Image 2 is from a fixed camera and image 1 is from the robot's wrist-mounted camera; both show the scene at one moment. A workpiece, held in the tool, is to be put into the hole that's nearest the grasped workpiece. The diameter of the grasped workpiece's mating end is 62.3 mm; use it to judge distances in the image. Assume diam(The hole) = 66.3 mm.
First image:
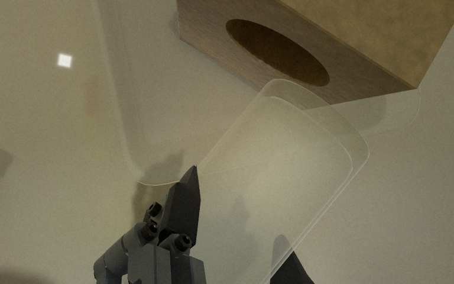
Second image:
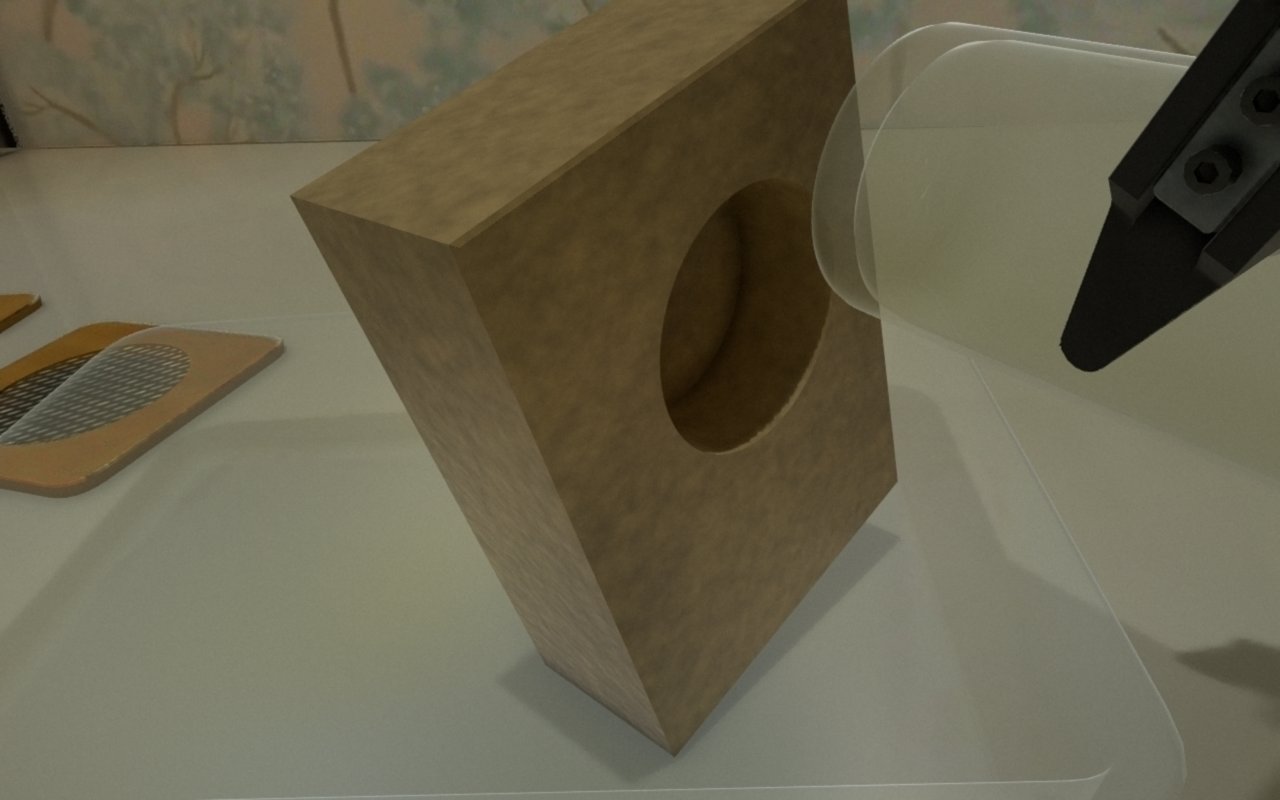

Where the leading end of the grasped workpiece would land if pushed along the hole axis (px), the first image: (341, 78)
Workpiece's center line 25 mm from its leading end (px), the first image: (288, 153)
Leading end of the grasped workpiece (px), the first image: (320, 115)
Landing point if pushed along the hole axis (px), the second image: (817, 159)
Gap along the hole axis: 22.1 mm
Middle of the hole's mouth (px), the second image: (755, 321)
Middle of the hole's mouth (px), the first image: (276, 55)
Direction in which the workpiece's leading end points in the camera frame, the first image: [0.64, -0.77, 0.03]

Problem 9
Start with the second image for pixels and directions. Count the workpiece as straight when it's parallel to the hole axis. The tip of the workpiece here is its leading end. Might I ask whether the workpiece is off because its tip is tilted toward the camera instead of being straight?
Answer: No

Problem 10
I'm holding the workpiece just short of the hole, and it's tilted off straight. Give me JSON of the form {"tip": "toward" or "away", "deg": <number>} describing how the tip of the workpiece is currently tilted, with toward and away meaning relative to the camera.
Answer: {"tip": "away", "deg": 7}
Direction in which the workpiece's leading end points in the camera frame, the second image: [-0.61, -0.40, 0.69]

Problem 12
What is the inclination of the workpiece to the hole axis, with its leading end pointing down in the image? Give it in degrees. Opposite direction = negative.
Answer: -7
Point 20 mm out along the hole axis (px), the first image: (258, 85)
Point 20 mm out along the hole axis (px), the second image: (827, 342)

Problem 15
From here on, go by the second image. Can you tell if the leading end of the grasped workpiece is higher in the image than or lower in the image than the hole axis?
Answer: Higher

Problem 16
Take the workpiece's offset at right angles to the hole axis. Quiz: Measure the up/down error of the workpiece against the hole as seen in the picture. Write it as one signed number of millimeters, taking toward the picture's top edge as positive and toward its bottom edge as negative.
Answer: +39.7 mm
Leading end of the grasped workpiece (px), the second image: (902, 171)

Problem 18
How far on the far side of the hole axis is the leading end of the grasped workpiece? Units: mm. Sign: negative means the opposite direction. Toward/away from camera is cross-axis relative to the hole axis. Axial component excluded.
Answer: +9.5
